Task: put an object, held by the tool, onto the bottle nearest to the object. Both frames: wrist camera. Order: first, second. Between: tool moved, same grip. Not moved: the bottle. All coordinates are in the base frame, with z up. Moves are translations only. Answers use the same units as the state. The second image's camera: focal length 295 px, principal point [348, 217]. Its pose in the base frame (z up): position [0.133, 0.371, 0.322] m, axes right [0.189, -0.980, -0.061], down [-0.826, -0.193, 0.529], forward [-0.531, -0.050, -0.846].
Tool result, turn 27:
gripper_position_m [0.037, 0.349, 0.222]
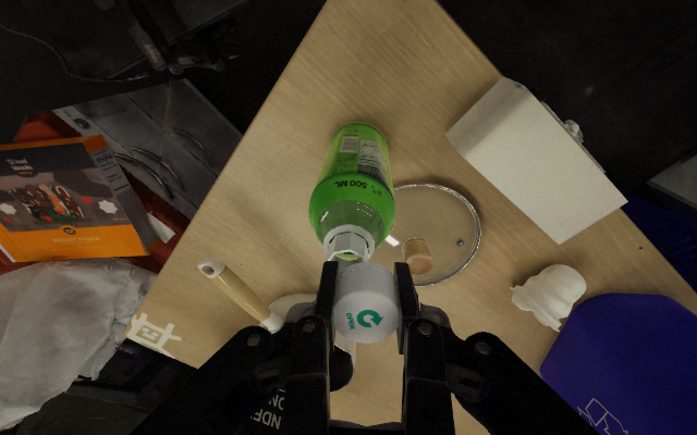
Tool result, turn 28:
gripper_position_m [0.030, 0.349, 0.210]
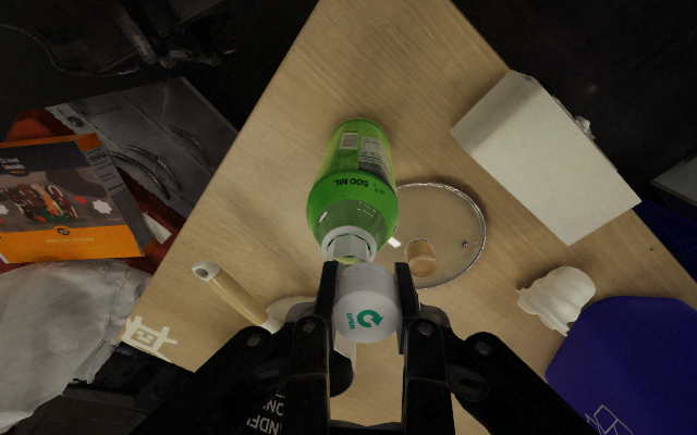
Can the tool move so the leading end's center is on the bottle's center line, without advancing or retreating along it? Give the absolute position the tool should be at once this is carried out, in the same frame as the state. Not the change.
[0.024, 0.358, 0.210]

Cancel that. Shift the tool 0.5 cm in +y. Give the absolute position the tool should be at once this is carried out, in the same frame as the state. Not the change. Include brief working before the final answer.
Now at [0.030, 0.349, 0.210]
Move by [0.000, 0.005, 0.000]
x: 0.030 + 0.000 = 0.030
y: 0.349 + 0.005 = 0.354
z: 0.210 + 0.000 = 0.210
Final answer: [0.030, 0.354, 0.210]
